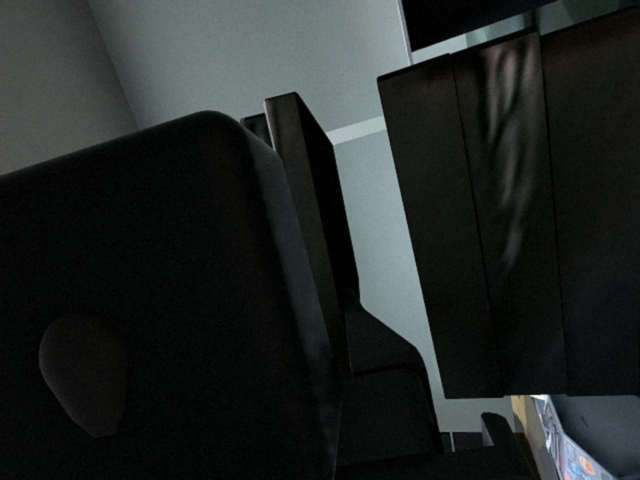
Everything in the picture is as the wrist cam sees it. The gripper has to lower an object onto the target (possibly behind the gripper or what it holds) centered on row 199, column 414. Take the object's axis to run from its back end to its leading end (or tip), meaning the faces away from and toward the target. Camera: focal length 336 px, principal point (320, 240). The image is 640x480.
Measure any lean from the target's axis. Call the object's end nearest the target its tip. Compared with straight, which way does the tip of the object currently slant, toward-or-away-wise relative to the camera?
Away from the camera

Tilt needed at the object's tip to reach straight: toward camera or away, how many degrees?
Toward, 11°

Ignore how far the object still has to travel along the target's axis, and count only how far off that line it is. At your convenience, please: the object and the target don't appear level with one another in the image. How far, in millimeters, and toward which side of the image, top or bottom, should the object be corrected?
Toward the top, 14 mm

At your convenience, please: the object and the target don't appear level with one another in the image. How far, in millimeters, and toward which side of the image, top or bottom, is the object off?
Toward the bottom, 14 mm
